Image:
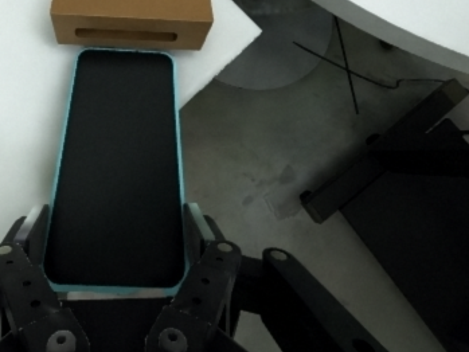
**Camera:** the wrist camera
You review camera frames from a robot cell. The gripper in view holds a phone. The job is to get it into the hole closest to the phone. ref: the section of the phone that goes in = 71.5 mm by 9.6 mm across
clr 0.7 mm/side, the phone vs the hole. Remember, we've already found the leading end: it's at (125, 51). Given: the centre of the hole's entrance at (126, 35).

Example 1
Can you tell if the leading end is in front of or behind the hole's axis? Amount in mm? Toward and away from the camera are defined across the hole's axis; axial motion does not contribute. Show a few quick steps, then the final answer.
Leading end at (125, 51), hole at (126, 35)
Gap along the axis ≈ 7.4 mm
Pushed straight in, it lands at (126, 43)
Its miss has a component of 8.5 px away from the viewer
Scale that way ≈ 0.79 px/mm
Offset = 8.5 / 0.79 = 10.8 mm
Answer: 10.8 mm behind

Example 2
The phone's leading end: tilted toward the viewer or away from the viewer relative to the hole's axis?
Away

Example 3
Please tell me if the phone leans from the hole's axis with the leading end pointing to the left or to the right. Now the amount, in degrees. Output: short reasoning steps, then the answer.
Leading end at (125, 51)
50 mm back along its center line: (122, 113)
If it were straight, that would be at (124, 116)
The difference has a component of 1.4 px to the left
At about 1.56 px/mm, that's 1.4 / 1.56 = 0.9 mm
Its tail end leans asin(0.9 / 50) = 1° that way, so its leading end points to the right
Answer: 1 deg right

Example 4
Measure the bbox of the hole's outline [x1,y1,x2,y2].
[74, 28, 176, 41]

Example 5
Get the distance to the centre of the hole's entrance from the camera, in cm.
22.5 cm
